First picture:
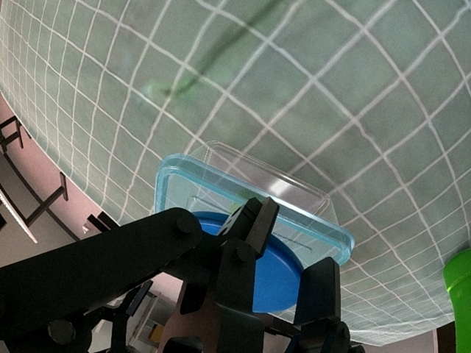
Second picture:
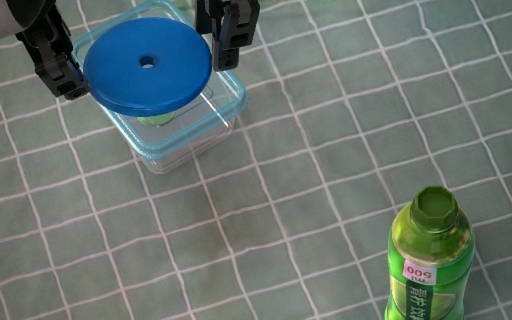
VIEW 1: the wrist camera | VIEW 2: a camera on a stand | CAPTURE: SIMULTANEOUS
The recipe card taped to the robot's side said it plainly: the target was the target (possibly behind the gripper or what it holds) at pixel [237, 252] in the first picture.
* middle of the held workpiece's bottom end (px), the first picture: (232, 267)
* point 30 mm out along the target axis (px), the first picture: (224, 288)
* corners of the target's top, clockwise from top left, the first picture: (156, 156), (362, 251), (283, 300), (152, 243)
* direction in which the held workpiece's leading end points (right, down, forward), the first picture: [0.37, -0.49, 0.79]
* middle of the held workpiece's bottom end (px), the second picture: (148, 70)
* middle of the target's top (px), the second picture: (156, 70)
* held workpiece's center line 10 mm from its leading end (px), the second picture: (147, 62)
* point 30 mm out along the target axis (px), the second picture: (153, 49)
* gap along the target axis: 8.4 mm
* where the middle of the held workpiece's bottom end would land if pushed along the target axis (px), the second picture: (148, 76)
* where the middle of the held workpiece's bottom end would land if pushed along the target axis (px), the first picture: (235, 257)
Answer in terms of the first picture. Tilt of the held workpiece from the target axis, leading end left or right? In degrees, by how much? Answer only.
6° right
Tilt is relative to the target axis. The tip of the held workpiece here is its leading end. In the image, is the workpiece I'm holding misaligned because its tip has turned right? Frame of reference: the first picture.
Yes
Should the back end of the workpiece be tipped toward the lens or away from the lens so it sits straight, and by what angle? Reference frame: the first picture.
Away from the lens, 4°
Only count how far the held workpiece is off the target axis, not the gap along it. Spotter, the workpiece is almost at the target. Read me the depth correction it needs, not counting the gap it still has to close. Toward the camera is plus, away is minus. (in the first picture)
+8.1 mm
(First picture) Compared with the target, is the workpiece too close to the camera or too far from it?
Too far
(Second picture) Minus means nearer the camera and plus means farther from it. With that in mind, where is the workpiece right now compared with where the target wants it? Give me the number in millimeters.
-4.9 mm
